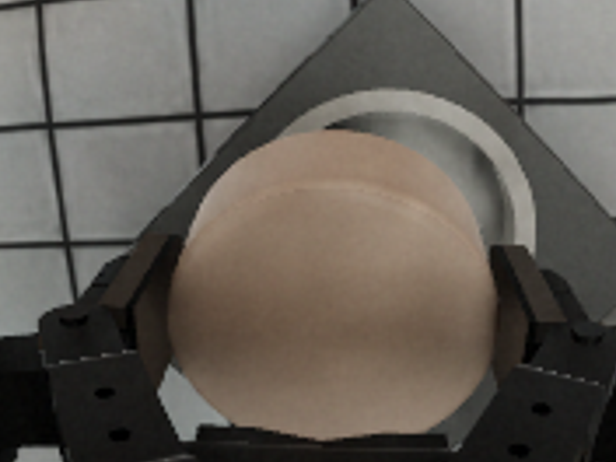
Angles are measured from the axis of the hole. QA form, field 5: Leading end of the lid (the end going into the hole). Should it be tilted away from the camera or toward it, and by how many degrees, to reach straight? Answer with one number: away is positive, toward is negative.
11°

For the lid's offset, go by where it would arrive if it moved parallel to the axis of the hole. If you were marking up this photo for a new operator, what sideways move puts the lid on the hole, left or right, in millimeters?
Right, 12.7 mm

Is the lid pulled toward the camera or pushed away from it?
pulled
